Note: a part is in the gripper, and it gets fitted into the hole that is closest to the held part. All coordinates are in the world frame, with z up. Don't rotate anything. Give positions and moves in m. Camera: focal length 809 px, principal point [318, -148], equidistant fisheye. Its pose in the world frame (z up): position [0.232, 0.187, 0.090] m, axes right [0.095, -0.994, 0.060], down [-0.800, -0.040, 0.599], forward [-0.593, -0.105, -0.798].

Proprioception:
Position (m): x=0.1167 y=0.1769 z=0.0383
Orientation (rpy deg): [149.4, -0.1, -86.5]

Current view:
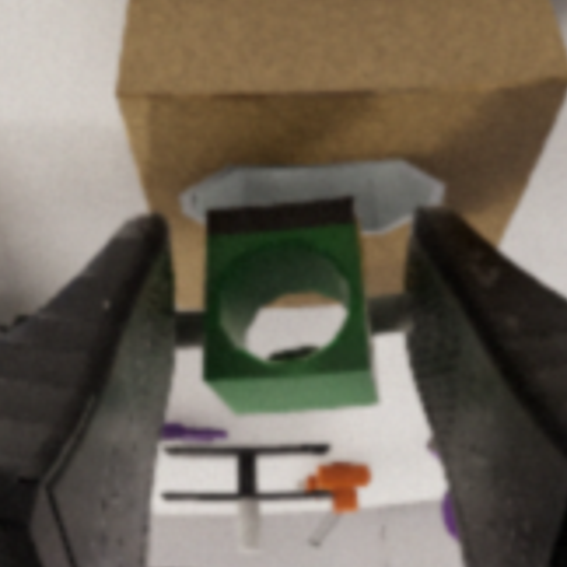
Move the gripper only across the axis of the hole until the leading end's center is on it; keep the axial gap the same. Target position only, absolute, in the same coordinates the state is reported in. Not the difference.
x=0.1194 y=0.1732 z=0.0383
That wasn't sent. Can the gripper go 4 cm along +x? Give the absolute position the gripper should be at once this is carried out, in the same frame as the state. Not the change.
x=0.1567 y=0.1769 z=0.0383
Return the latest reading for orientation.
[149.4, -0.1, -86.5]
